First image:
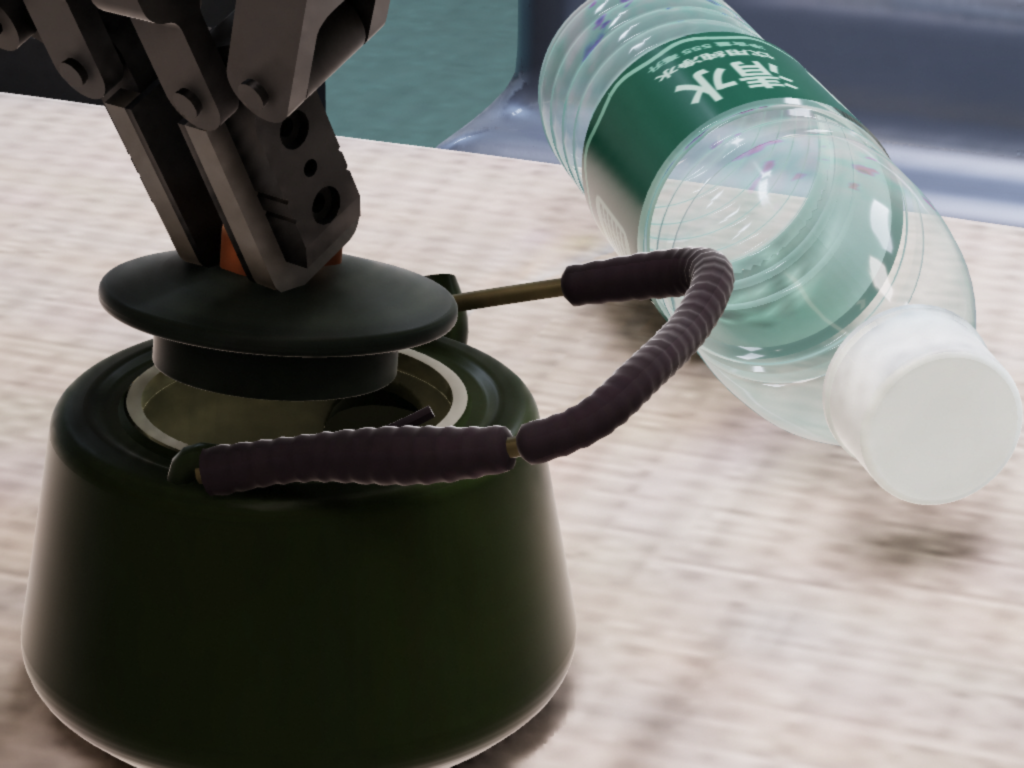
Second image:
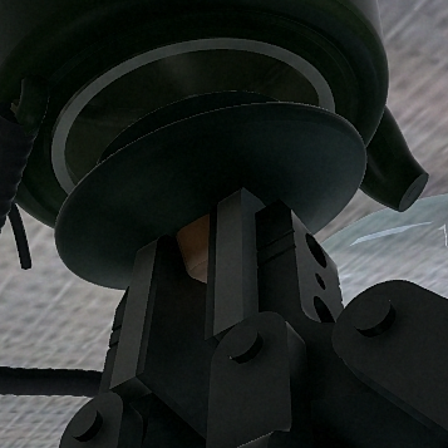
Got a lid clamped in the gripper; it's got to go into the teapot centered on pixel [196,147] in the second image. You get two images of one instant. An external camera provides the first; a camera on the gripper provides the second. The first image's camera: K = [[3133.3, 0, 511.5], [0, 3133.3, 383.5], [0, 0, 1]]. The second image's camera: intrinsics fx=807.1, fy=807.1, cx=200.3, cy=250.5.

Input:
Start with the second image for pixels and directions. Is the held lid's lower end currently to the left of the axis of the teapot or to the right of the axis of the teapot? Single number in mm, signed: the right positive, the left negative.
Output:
-0.5

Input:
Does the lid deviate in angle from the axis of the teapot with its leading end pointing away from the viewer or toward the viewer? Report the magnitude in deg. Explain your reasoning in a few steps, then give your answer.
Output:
Leading end at (196, 159)
10 mm back along its center line: (211, 201)
If it were straight, that would be at (206, 200)
The difference has a component of 3.0 px away from the viewer
At about 2.93 px/mm, that's 3.0 / 2.93 = 1.0 mm
Its back end leans asin(1.0 / 10) = 6° that way, so its leading end points toward the viewer
Answer: toward, 6°

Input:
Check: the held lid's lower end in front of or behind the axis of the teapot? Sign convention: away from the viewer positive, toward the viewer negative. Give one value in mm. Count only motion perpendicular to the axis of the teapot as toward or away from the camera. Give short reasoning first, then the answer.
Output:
The second image: leading end at (196, 159), teapot at (196, 147)
The first image: leading end at (274, 366), teapot at (297, 395)
Let g be the gap along the axis, d the offset away from the second image's camera, and s the offset to the right in the second image
s ≈ -0.5 mm
In the second image it looks 2.4 mm out along the axis: 0.79 g + 0.62 d = 2.4
In the first image it looks -3.8 mm across the axis (right is positive): 0.96 d - 0.29 s = -3.8
Solving: g = 6.3 mm, d = -4.1 mm
Answer: -4.1

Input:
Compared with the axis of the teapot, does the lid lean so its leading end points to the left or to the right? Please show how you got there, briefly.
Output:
Leading end at (196, 159)
10 mm back along its center line: (211, 201)
If it were straight, that would be at (206, 200)
The difference has a component of 4.4 px to the right
At about 5.2 px/mm, that's 4.4 / 5.2 = 0.8 mm
Its back end leans asin(0.8 / 10) = 5° that way, so its leading end points to the left
Answer: left
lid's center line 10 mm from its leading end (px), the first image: (278, 309)
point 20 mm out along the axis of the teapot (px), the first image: (296, 288)
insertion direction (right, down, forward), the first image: [-0.01, 0.92, 0.39]
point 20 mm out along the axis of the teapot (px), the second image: (215, 226)
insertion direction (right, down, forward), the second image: [-0.19, -0.84, 0.51]
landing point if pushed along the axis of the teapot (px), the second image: (190, 135)
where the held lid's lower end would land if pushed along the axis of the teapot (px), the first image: (275, 399)

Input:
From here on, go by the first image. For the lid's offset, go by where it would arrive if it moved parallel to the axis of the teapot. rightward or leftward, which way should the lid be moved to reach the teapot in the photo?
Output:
rightward

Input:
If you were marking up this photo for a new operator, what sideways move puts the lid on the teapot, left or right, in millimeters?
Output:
Right, 3.8 mm
